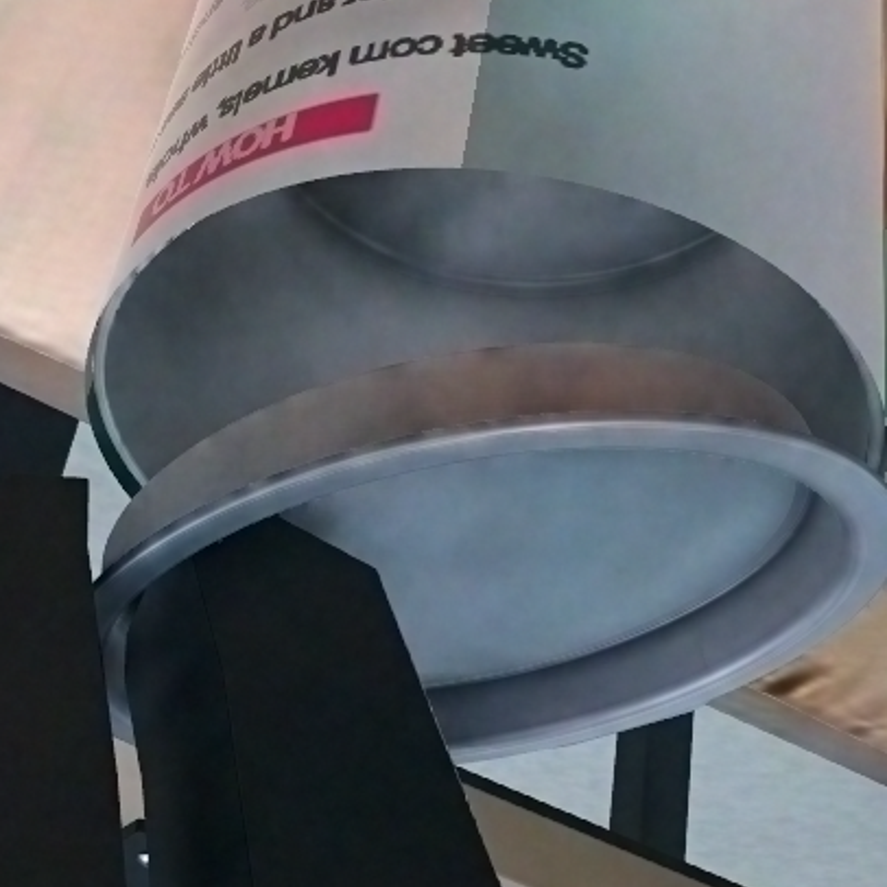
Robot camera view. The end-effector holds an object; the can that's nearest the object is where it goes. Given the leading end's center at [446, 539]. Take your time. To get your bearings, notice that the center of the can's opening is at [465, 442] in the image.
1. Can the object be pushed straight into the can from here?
No. Swing the object's tail end 17 deg left and 7 deg to the near side, pivoting on its leading end. Then slide it straight in.
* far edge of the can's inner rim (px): [436, 628]
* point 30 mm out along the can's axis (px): [416, 761]
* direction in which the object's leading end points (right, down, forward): [-0.09, -0.90, 0.42]
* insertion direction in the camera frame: [0.21, -0.84, 0.50]
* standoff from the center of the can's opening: 9.9 mm
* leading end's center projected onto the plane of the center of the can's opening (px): [461, 443]
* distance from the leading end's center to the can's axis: 0.4 mm
